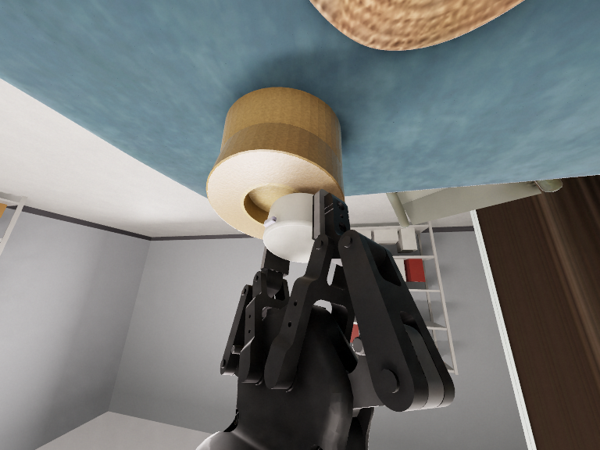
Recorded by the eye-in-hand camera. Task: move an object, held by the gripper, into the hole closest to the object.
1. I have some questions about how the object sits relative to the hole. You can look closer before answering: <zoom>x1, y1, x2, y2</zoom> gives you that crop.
<zoom>160, 110, 370, 320</zoom>
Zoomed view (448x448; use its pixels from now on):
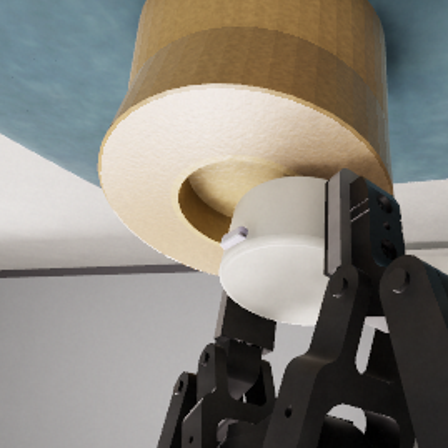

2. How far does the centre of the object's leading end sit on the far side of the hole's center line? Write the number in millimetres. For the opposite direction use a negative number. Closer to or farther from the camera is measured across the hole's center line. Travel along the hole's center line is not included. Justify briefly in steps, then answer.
Leading end at [305, 229], hole at [248, 211]
Gap along the axis ≈ 10.6 mm
Pushed straight in, it lands at [307, 207]
Its miss has a component of 12.2 px to the near side
Scale that way ≈ 1.61 px/mm
Offset = 12.2 / 1.61 = 7.6 mm
Final answer: -7.6

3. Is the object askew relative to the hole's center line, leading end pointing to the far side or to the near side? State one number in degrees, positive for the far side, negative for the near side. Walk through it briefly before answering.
If it were straight, the object would be seen about 53° from end-on
It's seen about 51° from end-on
Its back end leans 53 - 51 = 2° to the near side, so its leading end points to the far side
Final answer: 2
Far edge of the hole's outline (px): [246, 250]
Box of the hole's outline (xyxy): [178, 161, 316, 250]
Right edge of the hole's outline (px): [316, 220]
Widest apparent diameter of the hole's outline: 141 px
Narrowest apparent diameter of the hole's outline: 87 px
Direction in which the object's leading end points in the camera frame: [0.10, -0.79, 0.60]
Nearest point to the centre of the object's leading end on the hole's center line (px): [244, 233]
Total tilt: 3 deg
